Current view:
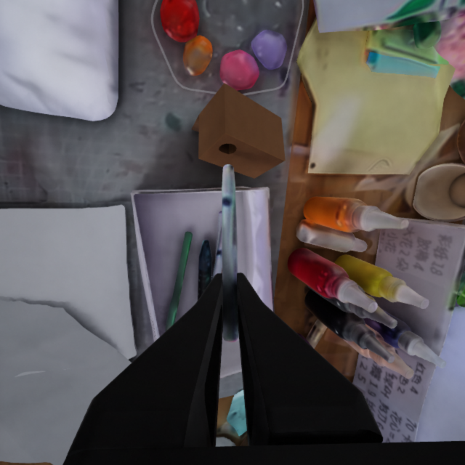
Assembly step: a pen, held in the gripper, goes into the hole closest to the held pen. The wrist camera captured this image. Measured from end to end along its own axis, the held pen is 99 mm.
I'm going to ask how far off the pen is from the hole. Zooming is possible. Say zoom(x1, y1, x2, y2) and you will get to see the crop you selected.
zoom(170, 120, 270, 220)
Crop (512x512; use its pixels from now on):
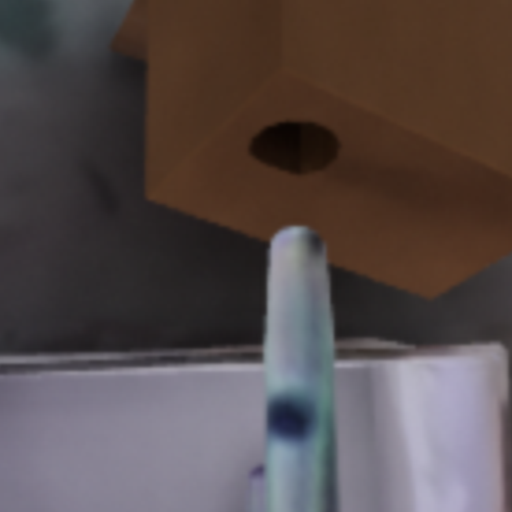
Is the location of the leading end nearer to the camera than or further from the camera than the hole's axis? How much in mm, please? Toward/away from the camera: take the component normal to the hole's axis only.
0.2 mm nearer
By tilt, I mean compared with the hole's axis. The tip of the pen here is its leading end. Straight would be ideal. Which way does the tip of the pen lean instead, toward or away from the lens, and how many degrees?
Away from the lens, 4°
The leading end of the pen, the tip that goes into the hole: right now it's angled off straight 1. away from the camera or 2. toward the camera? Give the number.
1
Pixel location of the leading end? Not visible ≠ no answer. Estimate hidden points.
(297, 235)
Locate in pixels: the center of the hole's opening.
(294, 149)
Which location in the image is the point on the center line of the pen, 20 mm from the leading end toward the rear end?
(300, 384)
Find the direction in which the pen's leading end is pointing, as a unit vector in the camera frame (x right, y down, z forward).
[-0.02, -0.95, 0.31]
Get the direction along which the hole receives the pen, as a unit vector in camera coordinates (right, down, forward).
[-0.03, -0.97, 0.25]
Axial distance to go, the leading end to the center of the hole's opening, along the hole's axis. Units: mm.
12.0 mm
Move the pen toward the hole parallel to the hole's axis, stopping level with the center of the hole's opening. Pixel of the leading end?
(295, 148)
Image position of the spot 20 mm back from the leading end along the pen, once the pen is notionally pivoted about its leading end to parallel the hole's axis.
(301, 389)
